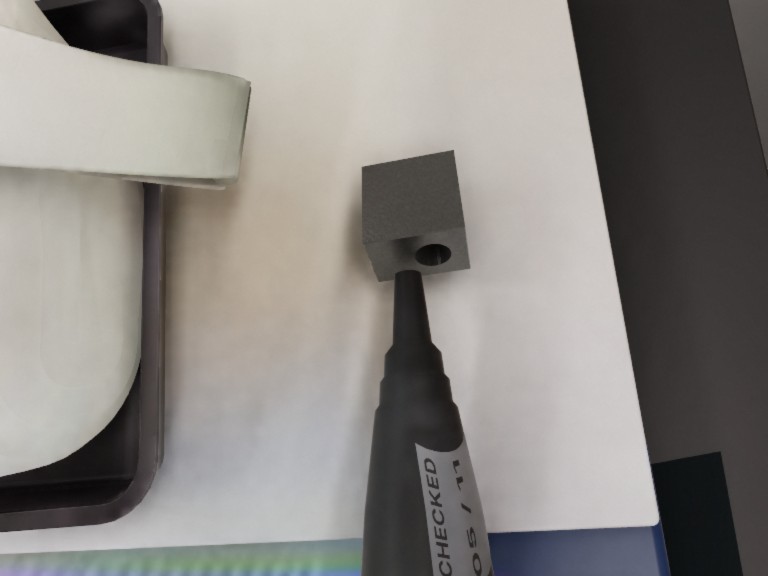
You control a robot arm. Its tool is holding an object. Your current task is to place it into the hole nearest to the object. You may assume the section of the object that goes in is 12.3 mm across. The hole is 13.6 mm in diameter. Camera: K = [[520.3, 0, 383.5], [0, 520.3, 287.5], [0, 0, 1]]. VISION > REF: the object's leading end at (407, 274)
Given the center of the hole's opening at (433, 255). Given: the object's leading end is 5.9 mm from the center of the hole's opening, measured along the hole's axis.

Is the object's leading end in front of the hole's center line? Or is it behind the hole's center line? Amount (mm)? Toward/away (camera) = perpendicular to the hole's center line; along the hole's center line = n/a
behind, 2.8 mm

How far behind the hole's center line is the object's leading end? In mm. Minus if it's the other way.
2.8
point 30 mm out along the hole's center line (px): (440, 326)
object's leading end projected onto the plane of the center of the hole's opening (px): (407, 261)
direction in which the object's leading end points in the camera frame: [-0.04, -0.94, 0.33]
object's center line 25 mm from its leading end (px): (412, 341)
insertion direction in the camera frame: [-0.03, -0.84, 0.54]
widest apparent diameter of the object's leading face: 28 px
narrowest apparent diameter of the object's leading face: 10 px

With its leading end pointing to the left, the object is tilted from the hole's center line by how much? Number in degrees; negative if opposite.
-1

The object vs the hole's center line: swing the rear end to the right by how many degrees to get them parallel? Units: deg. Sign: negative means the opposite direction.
1
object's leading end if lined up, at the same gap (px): (434, 268)
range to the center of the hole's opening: 19.3 cm

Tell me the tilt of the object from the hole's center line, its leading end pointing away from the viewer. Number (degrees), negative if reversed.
-14

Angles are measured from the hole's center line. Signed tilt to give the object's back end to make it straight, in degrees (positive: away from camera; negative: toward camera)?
-14°
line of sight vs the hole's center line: 54 deg
